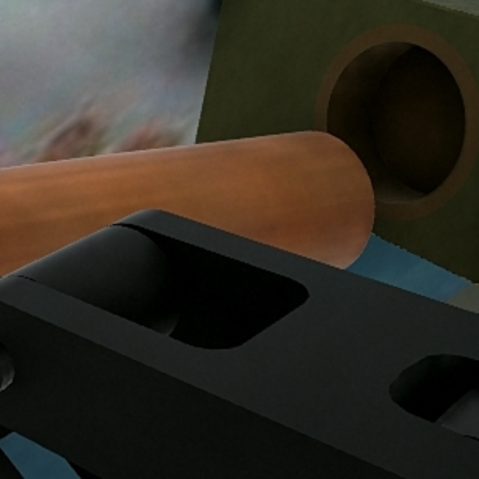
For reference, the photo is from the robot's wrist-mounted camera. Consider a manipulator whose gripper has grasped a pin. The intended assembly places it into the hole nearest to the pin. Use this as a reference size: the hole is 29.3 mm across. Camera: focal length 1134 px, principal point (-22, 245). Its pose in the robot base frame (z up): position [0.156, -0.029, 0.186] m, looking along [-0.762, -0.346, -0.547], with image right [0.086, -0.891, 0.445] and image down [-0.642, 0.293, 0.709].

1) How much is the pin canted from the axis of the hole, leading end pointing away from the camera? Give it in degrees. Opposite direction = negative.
0
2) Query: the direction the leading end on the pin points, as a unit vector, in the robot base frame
[-0.24, -0.97, -0.01]
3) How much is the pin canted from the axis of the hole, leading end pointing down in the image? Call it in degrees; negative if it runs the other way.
-1
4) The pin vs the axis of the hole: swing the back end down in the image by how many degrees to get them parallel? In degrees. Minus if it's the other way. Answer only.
-1
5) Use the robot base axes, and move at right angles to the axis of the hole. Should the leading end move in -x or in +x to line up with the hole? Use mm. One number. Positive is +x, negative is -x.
11.6
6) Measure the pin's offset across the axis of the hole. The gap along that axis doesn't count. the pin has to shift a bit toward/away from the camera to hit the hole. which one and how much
toward, 5.2 mm
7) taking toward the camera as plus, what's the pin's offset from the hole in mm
-5.2 mm
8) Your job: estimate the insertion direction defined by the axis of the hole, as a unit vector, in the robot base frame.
[-0.24, -0.97, 0.00]
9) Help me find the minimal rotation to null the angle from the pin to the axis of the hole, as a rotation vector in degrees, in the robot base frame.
[-1, 0, 0]
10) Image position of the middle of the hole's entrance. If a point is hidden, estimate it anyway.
(391, 123)
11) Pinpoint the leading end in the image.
(319, 201)
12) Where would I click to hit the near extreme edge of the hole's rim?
(465, 111)
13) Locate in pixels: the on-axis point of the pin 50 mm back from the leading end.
(97, 240)
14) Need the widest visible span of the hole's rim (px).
162 px
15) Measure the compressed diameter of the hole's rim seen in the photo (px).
139 px
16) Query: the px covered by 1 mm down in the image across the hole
5.6
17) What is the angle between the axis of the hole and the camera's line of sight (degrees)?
38°
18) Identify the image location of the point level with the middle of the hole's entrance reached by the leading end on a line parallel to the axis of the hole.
(376, 193)
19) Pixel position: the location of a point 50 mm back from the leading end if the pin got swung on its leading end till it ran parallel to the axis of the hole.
(95, 236)
